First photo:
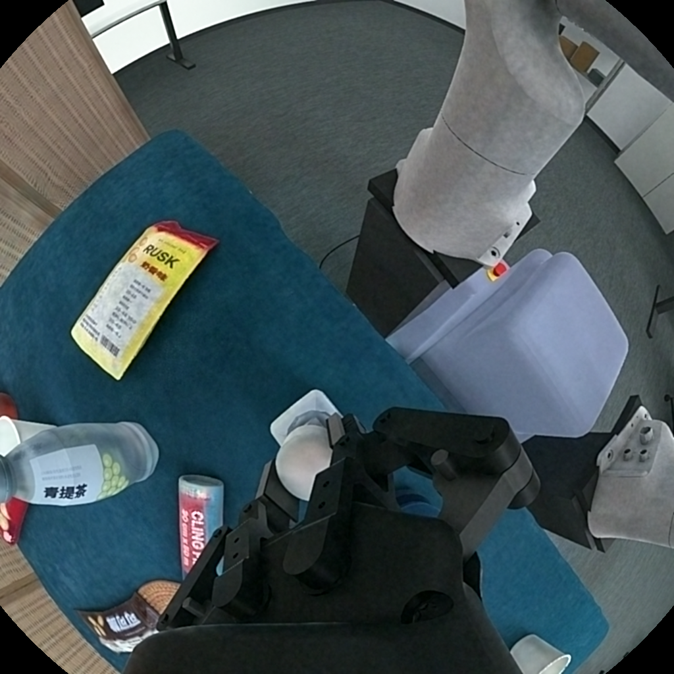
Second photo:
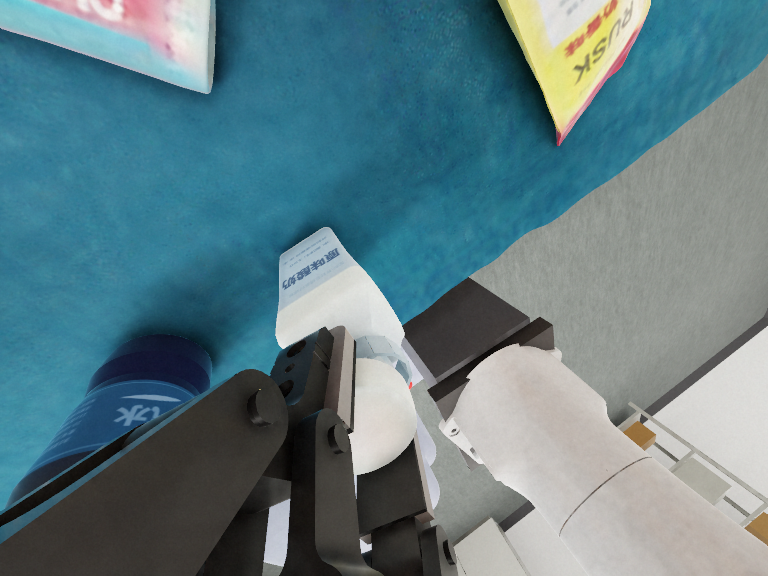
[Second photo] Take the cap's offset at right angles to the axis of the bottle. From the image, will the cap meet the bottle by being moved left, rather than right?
No
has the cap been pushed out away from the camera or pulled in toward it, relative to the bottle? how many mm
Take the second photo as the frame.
pulled in toward the camera, 4.8 mm
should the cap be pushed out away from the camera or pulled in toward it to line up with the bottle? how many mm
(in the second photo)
pushed out away from the camera, 4.8 mm
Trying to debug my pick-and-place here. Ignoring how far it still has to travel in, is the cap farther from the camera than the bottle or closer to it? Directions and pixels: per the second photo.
Closer
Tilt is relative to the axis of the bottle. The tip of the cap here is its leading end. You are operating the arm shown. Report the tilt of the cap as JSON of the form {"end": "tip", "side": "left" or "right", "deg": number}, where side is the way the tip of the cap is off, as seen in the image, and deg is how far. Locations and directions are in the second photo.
{"end": "tip", "side": "right", "deg": 7.4}
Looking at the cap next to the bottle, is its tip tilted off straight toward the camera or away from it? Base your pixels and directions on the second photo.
Its tip is tilted off away from the camera.
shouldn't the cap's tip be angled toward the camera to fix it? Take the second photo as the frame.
yes
